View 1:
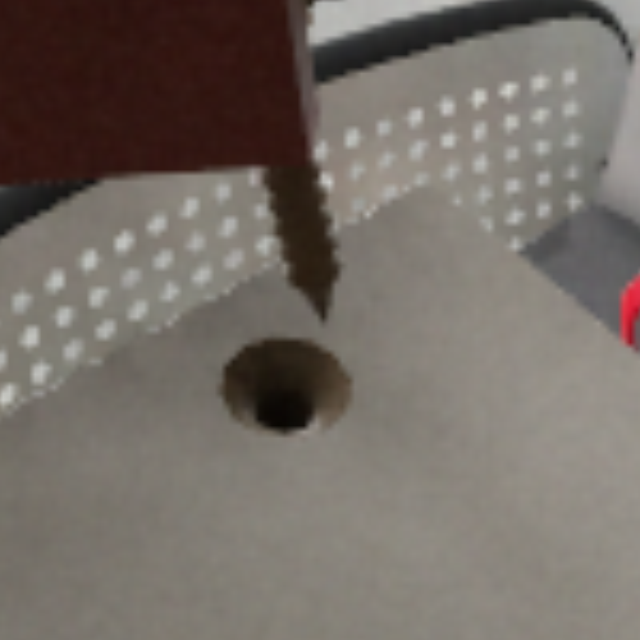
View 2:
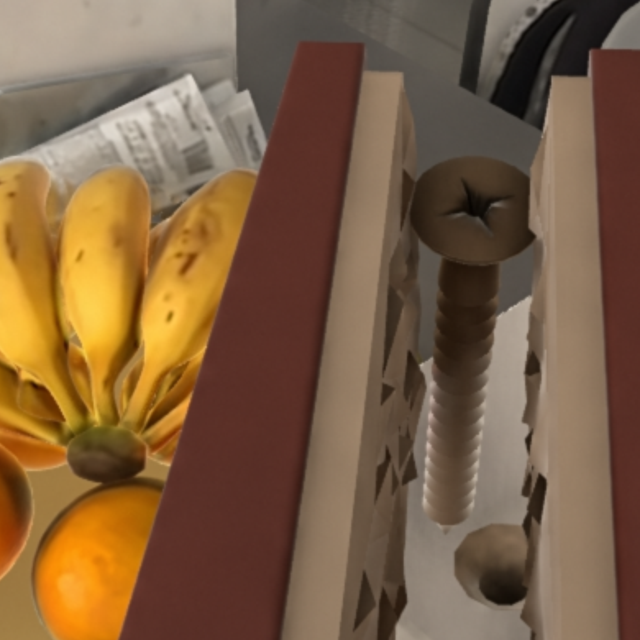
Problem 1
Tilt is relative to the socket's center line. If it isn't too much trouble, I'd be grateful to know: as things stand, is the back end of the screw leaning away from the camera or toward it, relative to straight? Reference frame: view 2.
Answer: Toward

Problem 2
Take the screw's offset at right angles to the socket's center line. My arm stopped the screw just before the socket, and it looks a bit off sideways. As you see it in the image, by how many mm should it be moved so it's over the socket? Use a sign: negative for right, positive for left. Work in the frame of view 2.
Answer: -4.7 mm

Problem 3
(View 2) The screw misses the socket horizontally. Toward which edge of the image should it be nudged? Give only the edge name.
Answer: right

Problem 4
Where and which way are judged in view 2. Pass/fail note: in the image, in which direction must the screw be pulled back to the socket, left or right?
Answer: Right

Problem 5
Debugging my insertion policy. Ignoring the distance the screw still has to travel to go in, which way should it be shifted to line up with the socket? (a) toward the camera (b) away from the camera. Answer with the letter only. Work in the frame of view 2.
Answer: a

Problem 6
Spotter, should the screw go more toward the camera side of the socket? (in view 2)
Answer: Yes

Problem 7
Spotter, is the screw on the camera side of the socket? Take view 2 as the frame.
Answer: No
